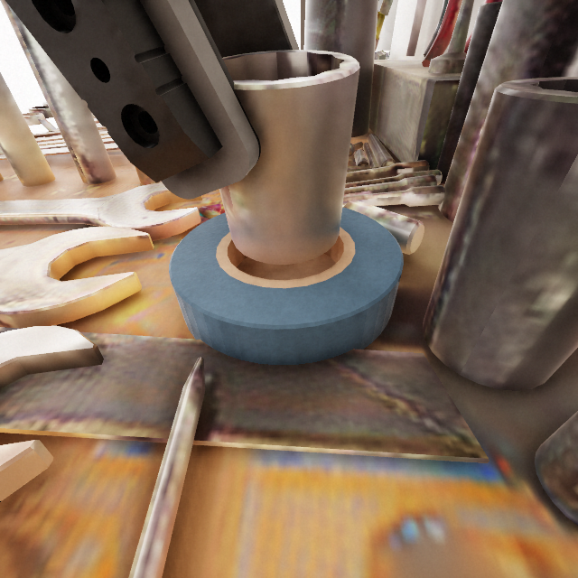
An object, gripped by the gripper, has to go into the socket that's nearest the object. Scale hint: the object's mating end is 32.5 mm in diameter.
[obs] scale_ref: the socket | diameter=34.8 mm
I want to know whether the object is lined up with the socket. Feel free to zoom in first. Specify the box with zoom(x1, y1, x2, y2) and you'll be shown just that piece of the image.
zoom(140, 50, 440, 350)
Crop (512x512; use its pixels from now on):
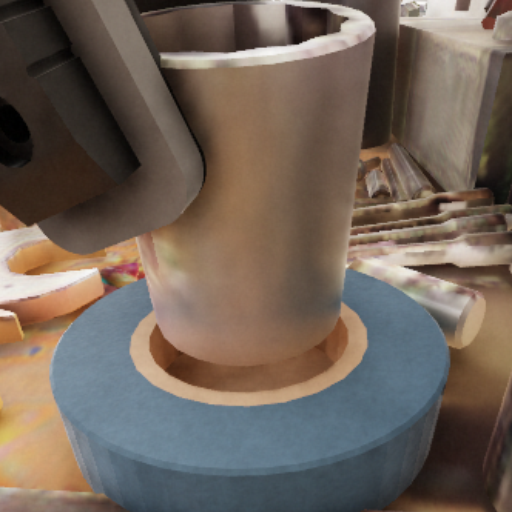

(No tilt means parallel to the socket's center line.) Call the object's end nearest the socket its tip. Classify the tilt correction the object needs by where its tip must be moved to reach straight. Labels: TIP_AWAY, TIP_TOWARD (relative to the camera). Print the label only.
TIP_TOWARD

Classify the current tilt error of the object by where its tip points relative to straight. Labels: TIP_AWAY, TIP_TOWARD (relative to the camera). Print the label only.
TIP_AWAY

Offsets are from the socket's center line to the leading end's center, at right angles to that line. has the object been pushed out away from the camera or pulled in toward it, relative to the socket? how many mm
pushed out away from the camera, 2.6 mm

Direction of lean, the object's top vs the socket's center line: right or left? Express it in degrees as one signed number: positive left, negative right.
0.8

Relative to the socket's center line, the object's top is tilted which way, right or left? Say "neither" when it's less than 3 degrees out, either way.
neither

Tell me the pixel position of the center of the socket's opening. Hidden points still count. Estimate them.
[248, 332]

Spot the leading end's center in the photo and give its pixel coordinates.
[248, 305]

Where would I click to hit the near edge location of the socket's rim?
[251, 392]

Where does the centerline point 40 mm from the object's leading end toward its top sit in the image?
[230, 27]

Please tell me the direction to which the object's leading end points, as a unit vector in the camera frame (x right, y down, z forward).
[0.04, 0.69, 0.72]

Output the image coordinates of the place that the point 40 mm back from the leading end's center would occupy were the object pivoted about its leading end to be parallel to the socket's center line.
[234, 22]

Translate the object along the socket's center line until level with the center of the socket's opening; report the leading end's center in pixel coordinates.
[249, 325]
